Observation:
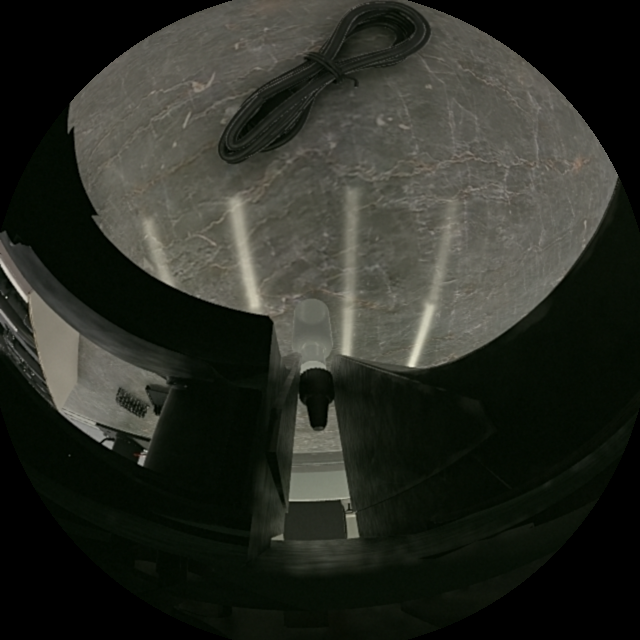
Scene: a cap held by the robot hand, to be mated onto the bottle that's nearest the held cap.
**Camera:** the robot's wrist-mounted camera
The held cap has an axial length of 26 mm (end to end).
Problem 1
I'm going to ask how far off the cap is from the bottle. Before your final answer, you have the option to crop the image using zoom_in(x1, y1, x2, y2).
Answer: zoom_in(260, 350, 360, 450)
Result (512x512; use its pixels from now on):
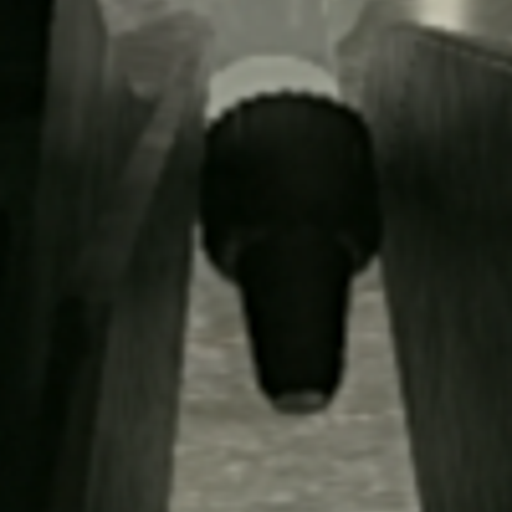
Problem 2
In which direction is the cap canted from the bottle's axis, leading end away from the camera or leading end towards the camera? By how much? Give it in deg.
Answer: 0°
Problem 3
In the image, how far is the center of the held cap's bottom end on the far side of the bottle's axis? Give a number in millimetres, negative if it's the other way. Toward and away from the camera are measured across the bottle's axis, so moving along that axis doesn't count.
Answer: 4.4
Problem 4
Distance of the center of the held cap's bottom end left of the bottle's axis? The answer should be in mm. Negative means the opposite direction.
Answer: -1.3
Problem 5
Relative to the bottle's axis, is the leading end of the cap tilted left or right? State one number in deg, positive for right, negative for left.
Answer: -1
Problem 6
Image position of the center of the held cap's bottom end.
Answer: [287, 142]
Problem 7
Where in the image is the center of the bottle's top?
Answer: [271, 100]
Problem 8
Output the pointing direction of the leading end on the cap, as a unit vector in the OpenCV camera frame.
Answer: [-0.05, -0.62, 0.78]
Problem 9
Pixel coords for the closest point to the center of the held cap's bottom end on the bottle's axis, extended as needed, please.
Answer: [271, 112]
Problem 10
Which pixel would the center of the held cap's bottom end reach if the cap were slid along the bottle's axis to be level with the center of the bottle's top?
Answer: [286, 130]
